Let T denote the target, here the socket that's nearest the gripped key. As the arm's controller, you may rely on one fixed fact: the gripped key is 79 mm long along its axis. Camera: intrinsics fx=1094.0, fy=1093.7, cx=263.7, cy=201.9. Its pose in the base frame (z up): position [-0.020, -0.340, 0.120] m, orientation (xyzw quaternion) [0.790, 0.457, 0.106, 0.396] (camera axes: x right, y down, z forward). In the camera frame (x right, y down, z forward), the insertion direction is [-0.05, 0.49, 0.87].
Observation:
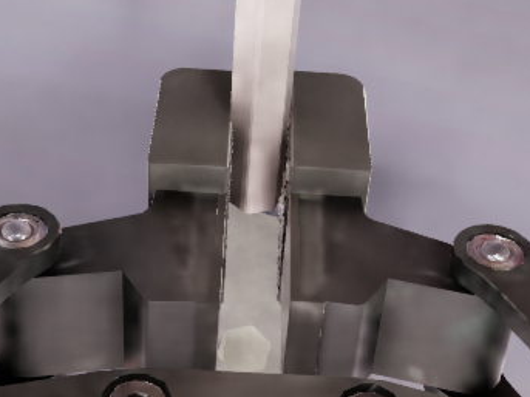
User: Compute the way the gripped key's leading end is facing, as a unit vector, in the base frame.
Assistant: [0.79, -0.61, 0.06]
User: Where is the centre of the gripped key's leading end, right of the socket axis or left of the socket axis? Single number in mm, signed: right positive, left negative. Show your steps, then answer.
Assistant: Leading end at [253, 197], socket at [244, 349]
Gap along the axis ≈ 34.1 mm
Pushed straight in, it lands at [243, 322]
Its miss has a component of 2.6 px left
Scale that way ≈ 7.47 px/mm
Offset = 2.6 / 7.47 = 0.3 mm
=> -0.3
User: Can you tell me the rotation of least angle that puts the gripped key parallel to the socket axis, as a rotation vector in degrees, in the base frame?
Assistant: [10, 12, -2]
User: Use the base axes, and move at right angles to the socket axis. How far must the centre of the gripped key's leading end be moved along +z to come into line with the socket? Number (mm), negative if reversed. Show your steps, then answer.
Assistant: Move right ≈ 0.3 mm, along [0.62, 0.78, -0.14]
Move farther from the camera ≈ -3.9 mm, along [-0.25, 0.03, -0.97]
z: 0.3 × -0.14 + -3.9 × -0.97 = 3.7 mm
=> 3.7
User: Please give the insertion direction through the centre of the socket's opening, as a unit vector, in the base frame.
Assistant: [0.75, -0.63, -0.21]
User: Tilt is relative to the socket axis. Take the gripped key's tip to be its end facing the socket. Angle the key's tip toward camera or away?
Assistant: away
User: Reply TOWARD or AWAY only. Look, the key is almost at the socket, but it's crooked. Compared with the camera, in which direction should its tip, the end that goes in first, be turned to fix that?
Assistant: AWAY
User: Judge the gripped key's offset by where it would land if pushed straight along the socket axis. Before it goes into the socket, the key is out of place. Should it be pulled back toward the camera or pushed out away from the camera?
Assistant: Pulled back
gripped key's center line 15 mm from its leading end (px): [262, 87]
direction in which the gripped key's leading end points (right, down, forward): [-0.06, 0.71, 0.70]
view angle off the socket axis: 22°
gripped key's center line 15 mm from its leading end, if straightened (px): [259, 119]
